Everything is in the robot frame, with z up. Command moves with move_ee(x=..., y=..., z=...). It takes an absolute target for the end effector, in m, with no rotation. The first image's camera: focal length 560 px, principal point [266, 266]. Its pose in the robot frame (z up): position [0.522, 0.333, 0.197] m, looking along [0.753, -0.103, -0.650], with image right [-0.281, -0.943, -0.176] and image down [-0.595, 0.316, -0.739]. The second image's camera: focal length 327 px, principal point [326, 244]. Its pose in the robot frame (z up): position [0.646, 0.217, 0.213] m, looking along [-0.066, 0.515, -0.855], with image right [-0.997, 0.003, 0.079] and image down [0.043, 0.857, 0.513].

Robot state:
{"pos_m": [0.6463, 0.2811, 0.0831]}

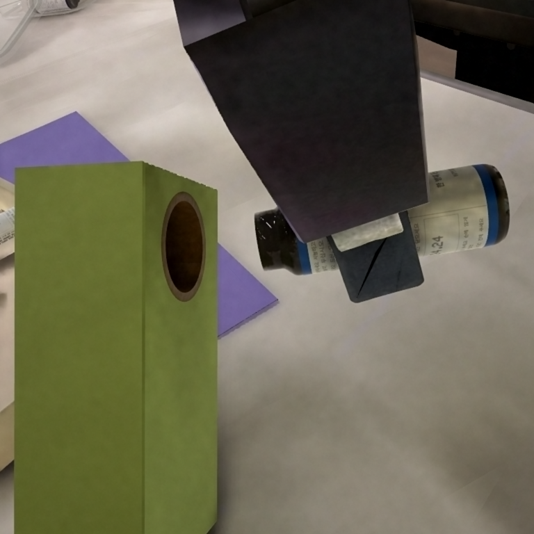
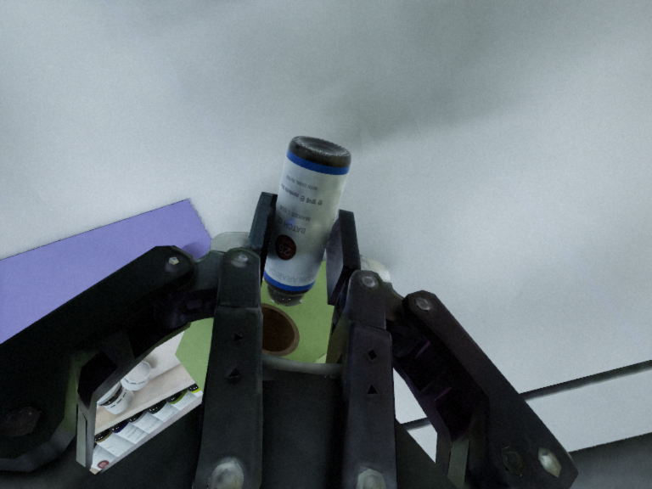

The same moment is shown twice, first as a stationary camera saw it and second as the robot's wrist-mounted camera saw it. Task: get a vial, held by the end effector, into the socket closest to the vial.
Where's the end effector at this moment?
[0.6463, 0.2811, 0.0831]

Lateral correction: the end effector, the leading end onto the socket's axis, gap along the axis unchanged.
move_ee(x=0.6448, y=0.2819, z=0.0828)
